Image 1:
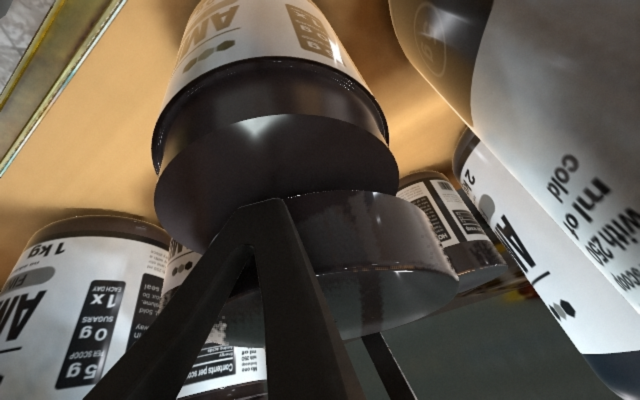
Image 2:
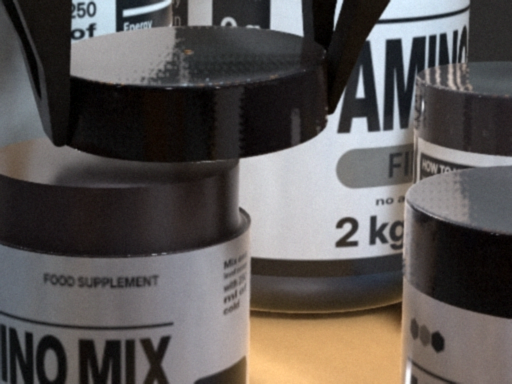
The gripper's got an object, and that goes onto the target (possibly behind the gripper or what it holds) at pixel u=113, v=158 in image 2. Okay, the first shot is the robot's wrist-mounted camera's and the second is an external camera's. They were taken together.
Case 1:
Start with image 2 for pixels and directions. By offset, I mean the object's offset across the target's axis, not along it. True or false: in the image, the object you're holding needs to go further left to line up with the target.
True

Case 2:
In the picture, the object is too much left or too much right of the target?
Too much right

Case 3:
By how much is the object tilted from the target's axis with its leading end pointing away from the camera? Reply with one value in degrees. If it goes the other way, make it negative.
3.8

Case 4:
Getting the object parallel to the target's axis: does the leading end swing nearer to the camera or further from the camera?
nearer

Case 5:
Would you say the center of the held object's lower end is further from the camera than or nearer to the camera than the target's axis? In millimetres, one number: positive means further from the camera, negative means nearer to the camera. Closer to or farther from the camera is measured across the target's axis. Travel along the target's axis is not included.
10.1

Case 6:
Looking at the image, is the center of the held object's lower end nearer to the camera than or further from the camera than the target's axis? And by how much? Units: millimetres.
further, 10.1 mm

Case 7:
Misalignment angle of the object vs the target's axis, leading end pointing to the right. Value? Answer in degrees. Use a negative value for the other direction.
2.2

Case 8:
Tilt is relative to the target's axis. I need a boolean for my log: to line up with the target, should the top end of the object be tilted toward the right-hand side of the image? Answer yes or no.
yes
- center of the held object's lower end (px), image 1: (322, 260)
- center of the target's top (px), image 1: (288, 214)
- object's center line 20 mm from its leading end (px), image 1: (330, 309)
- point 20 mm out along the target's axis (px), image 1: (296, 265)
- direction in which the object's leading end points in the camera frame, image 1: [-0.14, -0.77, 0.62]
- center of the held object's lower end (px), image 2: (190, 123)
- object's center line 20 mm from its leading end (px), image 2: (188, 65)
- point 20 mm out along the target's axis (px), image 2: (113, 98)
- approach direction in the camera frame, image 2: [-0.01, 0.97, 0.24]
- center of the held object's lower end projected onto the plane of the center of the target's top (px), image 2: (189, 151)
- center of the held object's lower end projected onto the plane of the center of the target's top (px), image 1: (318, 241)

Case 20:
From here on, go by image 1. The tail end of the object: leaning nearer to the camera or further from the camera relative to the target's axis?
nearer

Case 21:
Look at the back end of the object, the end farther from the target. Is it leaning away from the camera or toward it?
Toward it
